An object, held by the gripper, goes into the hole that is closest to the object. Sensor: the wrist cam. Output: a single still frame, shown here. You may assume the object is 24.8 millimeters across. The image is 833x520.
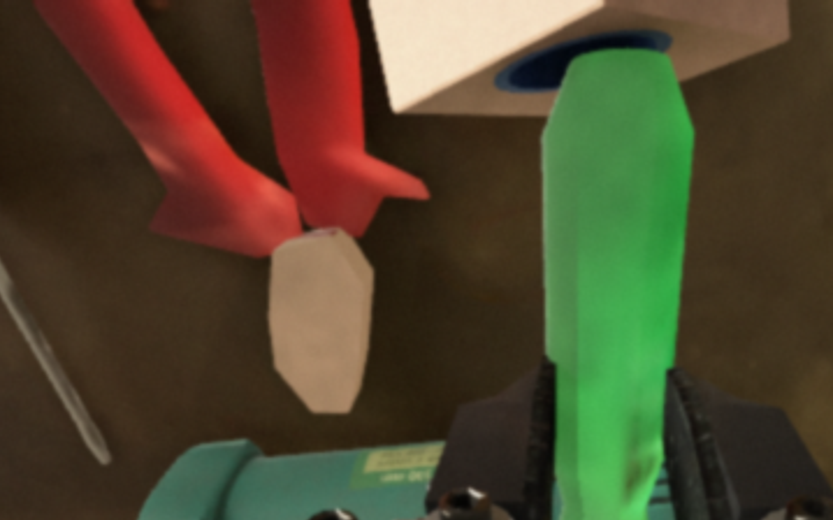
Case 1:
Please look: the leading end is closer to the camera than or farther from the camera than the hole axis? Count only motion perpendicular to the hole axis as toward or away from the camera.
Closer

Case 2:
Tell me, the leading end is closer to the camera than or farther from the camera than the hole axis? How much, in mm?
8 mm closer

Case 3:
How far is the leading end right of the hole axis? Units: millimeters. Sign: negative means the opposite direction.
6

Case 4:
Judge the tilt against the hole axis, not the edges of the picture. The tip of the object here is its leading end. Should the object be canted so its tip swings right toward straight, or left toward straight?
Left

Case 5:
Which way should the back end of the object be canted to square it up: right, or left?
It should be canted right.
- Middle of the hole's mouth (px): [581, 64]
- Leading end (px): [619, 61]
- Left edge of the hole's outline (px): [508, 82]
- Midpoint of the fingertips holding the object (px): [606, 379]
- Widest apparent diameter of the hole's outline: 153 px
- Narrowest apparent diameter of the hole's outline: 39 px
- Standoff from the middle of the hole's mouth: 3 mm
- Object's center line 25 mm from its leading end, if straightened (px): [640, 222]
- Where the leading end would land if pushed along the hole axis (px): [617, 41]
